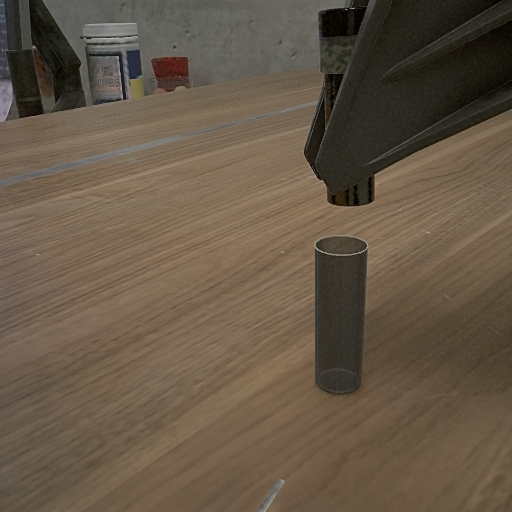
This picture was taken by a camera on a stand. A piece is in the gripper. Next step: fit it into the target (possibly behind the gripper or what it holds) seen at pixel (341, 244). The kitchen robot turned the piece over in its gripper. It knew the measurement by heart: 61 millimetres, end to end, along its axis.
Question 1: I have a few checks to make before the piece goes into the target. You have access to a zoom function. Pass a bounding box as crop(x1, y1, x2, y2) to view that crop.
crop(280, 160, 420, 300)
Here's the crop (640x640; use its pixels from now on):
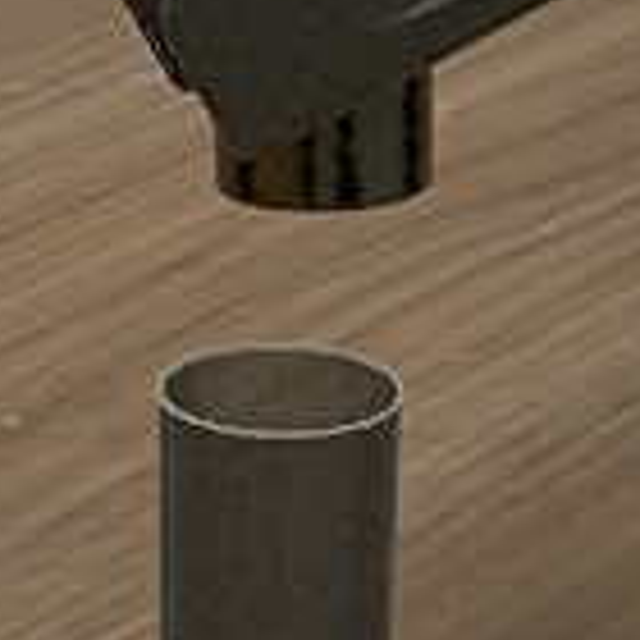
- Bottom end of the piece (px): (323, 186)
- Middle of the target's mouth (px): (279, 387)
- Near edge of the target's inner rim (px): (277, 431)
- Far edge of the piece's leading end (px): (323, 159)
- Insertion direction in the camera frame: [0.03, 0.92, 0.38]
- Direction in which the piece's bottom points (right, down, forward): [0.06, 0.94, 0.34]

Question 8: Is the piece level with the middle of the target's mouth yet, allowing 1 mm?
No
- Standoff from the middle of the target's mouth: 17.1 mm
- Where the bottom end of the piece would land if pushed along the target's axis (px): (318, 402)

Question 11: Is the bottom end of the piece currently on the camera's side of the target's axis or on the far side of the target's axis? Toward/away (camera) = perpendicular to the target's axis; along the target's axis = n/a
Camera's side

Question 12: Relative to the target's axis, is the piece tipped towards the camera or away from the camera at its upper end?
Away

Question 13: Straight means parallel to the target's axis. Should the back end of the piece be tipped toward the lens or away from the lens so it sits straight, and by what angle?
Toward the lens, 3°

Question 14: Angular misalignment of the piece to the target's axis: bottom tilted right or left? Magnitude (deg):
Right, 2°
